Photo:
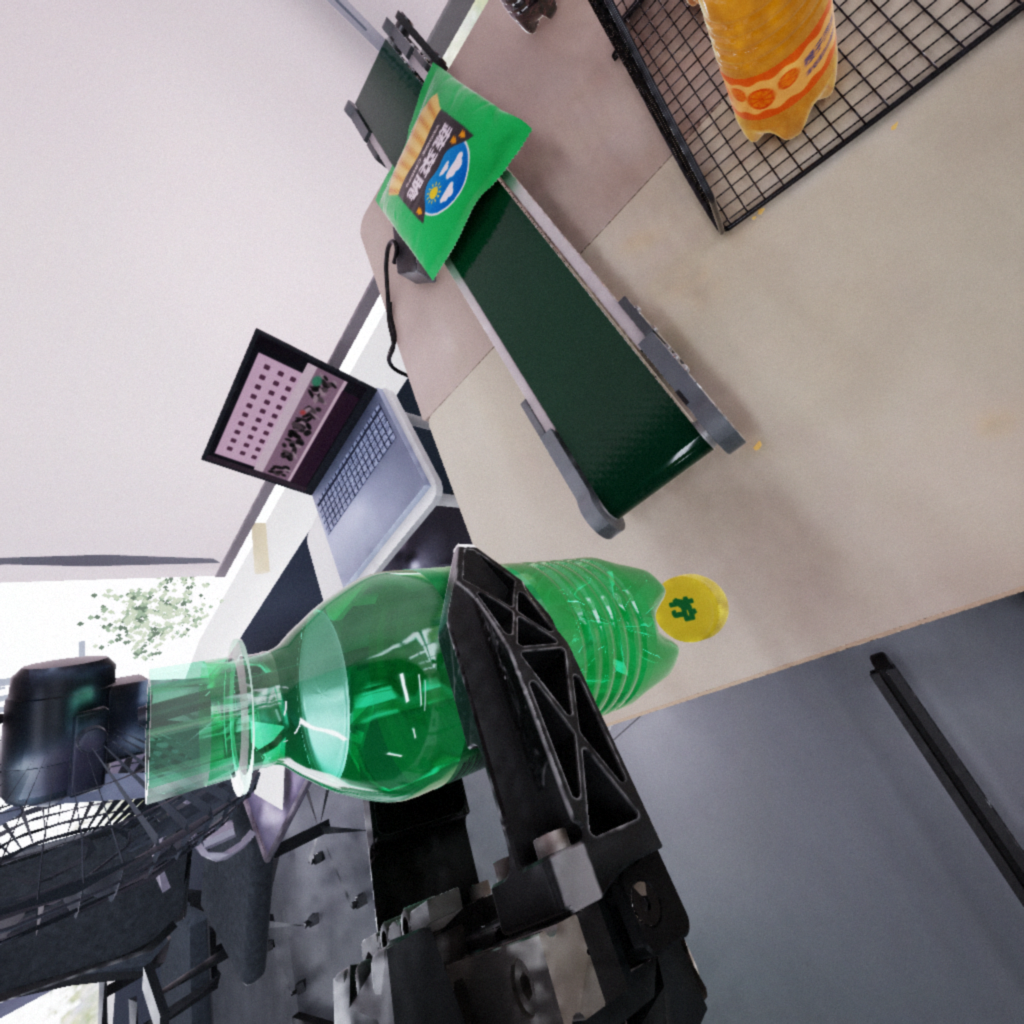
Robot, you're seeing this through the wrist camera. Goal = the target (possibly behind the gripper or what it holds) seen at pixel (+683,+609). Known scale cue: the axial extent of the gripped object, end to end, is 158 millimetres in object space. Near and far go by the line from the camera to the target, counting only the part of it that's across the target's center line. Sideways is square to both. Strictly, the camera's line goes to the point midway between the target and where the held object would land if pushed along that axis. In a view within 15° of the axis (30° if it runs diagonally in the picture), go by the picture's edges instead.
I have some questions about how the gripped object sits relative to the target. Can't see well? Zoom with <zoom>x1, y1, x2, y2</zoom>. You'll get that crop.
<zoom>560, 510, 800, 750</zoom>
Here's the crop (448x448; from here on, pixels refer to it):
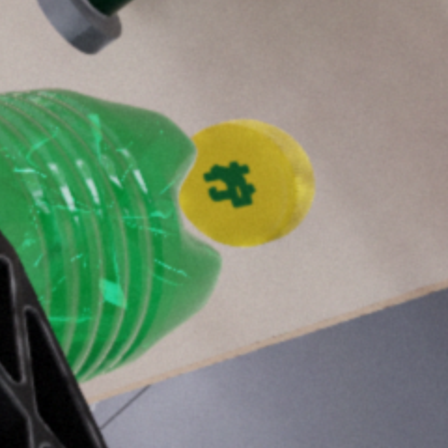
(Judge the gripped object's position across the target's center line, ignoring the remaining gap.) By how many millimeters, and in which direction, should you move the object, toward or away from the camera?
18.0 mm toward the camera
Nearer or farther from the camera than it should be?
farther
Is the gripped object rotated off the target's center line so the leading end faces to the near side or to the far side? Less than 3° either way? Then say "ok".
Near side
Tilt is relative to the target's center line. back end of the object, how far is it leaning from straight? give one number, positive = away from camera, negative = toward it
+10.2°
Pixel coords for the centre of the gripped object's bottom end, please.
(121, 212)
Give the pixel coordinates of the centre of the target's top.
(229, 185)
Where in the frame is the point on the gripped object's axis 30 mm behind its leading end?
(34, 232)
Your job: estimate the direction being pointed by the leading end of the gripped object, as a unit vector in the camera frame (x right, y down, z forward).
[0.76, 0.02, 0.64]
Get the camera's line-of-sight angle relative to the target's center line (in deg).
20.1°
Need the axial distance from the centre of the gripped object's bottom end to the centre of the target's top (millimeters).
21.7 mm
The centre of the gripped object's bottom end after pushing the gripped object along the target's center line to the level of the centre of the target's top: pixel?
(160, 200)
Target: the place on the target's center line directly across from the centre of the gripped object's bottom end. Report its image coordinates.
(195, 195)
